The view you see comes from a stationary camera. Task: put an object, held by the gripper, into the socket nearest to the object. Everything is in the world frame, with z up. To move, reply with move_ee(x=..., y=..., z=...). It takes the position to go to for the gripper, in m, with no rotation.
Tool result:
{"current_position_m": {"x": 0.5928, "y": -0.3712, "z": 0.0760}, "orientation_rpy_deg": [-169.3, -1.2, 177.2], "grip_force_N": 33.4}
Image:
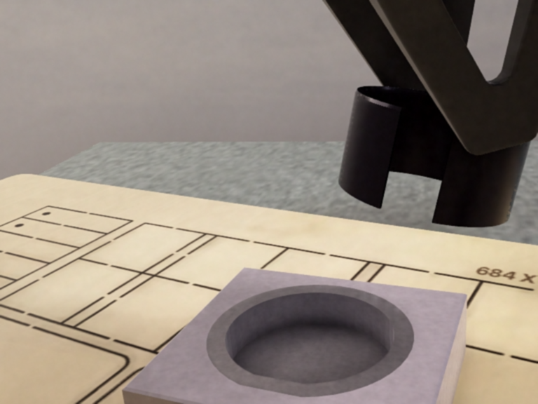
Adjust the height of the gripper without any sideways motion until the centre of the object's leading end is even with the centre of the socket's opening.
move_ee(x=0.5928, y=-0.3712, z=0.0384)
